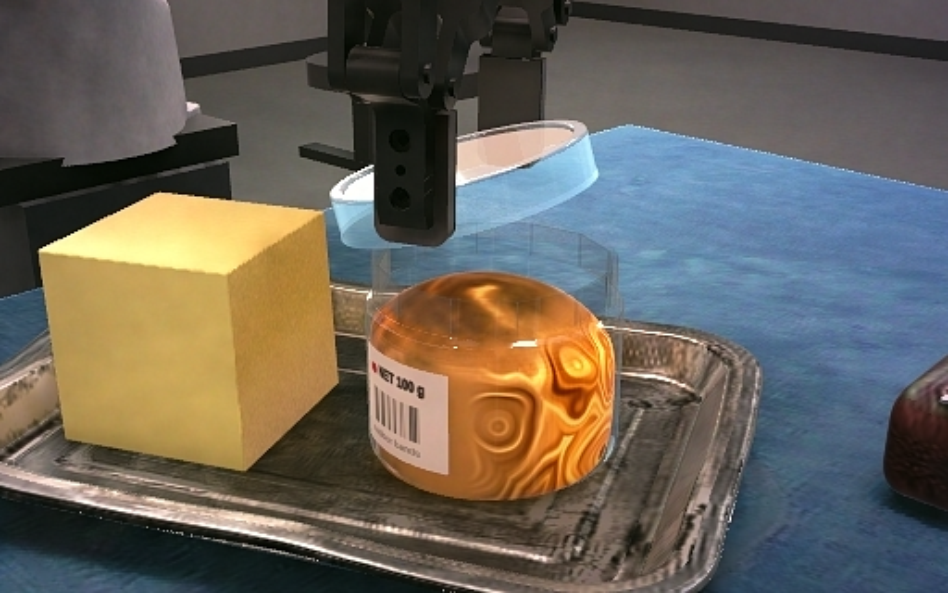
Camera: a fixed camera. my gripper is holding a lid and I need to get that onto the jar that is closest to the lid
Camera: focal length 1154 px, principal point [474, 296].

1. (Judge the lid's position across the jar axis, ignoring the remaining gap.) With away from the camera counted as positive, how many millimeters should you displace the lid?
-3 mm

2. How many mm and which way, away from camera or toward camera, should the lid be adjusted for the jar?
3 mm toward the camera.

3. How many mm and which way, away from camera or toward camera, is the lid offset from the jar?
3 mm away from the camera.

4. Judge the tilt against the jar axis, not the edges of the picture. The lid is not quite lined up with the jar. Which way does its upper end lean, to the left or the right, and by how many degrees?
To the left, 14.4°

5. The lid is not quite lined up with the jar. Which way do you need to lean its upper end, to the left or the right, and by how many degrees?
To the right, 14.4°

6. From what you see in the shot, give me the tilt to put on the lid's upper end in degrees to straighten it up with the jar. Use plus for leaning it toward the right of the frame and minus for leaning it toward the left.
14.4°

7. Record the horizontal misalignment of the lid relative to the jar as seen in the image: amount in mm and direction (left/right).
8 mm left

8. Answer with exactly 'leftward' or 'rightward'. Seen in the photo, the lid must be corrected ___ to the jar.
rightward

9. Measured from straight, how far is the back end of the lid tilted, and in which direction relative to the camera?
4.4°, away from the camera
